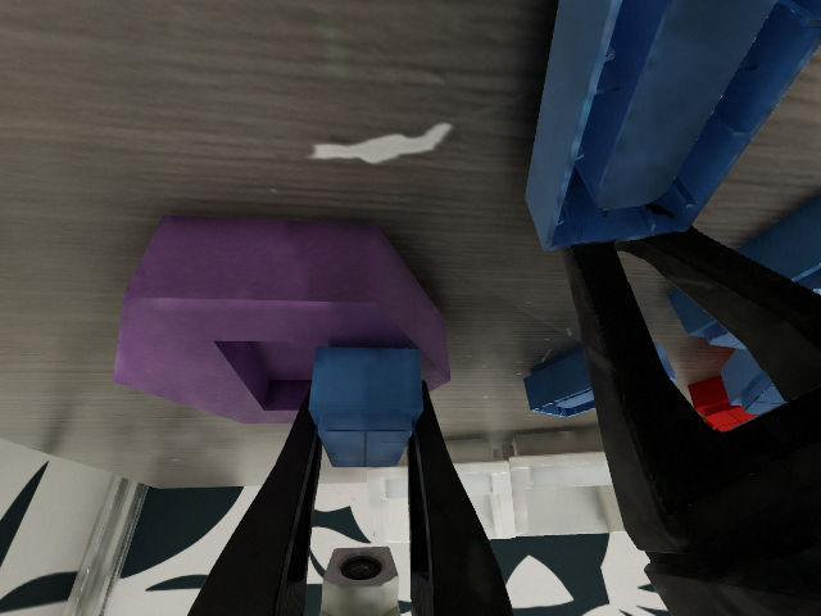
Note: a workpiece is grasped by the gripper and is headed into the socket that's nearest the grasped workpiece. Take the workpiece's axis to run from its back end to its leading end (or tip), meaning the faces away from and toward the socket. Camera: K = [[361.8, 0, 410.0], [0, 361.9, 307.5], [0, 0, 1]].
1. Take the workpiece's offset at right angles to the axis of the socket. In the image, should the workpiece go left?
Yes
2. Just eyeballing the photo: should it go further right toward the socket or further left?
It should go further left.
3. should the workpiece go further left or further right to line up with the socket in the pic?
further left
